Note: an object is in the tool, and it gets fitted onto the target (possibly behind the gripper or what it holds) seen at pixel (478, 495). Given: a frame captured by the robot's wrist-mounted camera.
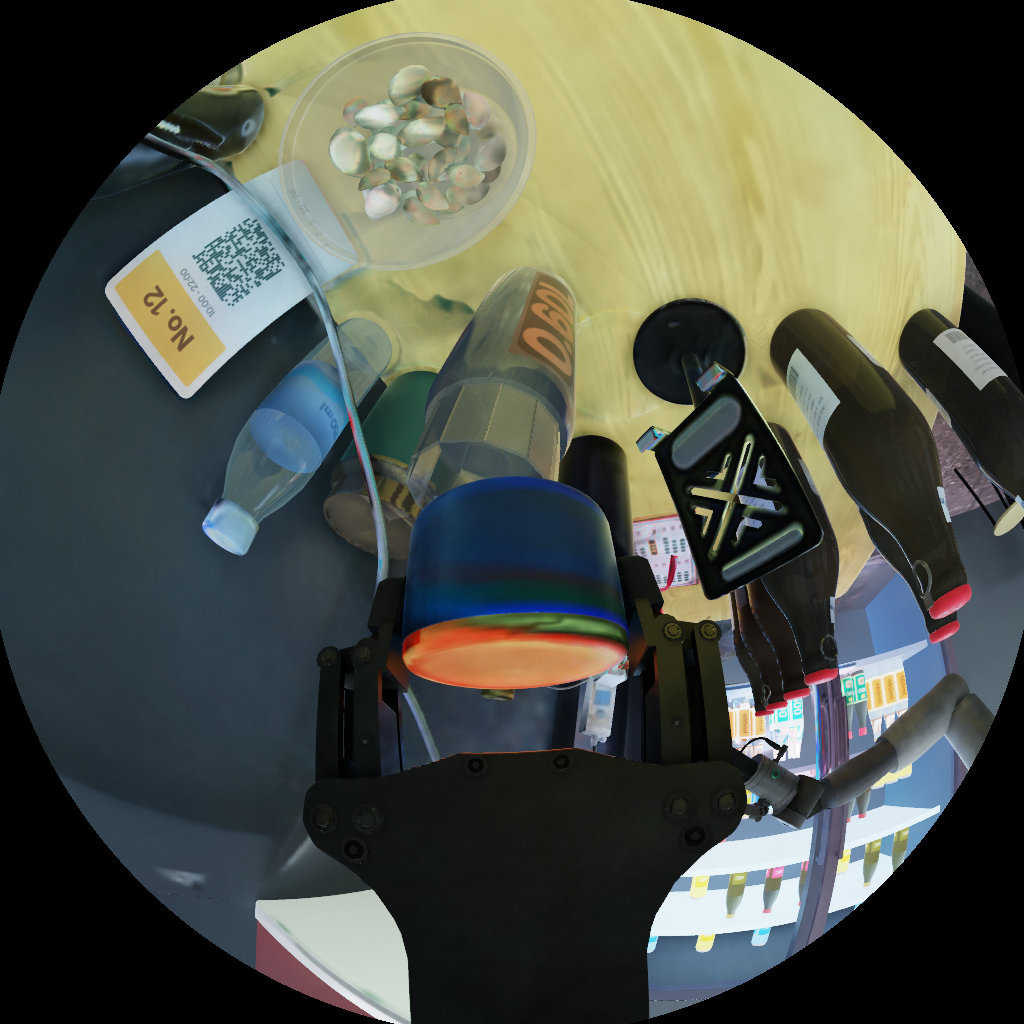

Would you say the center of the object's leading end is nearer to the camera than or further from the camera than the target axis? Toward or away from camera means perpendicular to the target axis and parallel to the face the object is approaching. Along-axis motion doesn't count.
nearer

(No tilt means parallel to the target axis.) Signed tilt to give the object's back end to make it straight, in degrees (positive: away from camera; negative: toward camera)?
+3°

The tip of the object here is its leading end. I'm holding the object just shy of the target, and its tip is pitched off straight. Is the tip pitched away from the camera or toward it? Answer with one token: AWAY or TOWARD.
AWAY

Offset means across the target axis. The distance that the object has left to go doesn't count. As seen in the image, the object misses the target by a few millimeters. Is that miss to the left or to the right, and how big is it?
To the right, 14.1 mm

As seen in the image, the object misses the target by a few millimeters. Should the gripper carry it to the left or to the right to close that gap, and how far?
To the left, 14.1 mm

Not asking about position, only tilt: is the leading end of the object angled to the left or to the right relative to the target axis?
left

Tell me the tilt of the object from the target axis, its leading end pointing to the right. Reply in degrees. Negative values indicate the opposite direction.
-10
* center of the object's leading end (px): (510, 544)
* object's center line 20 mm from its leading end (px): (513, 601)
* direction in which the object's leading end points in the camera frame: [-0.04, -0.79, 0.62]
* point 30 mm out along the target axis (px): (460, 568)
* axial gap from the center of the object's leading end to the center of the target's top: 20.6 mm
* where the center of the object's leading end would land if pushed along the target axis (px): (519, 494)
